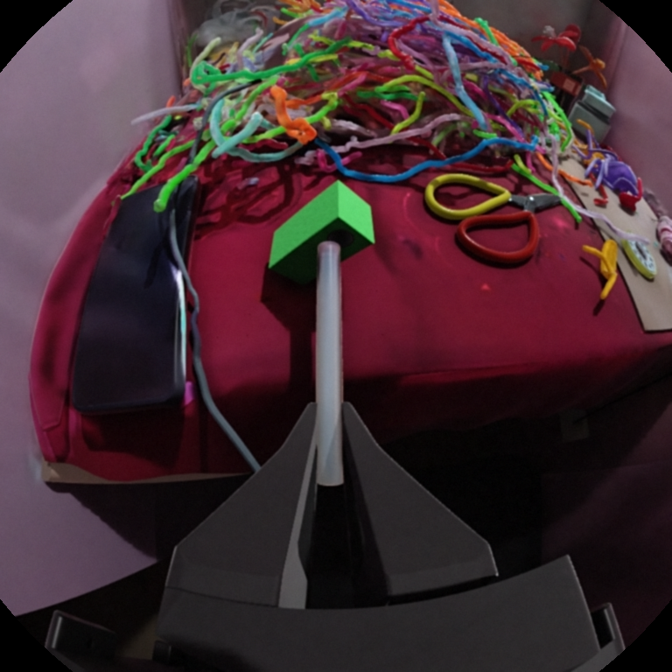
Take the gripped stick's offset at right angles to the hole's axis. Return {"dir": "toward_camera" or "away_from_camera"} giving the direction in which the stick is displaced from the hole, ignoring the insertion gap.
{"dir": "away_from_camera"}

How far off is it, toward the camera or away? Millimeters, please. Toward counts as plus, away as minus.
-1.7 mm

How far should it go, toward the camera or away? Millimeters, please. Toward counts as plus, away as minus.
+1.7 mm

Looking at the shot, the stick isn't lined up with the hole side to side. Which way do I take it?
Right

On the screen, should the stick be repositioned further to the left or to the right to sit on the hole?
It should be repositioned further to the right.

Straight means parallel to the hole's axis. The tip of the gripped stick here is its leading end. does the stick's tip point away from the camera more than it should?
no
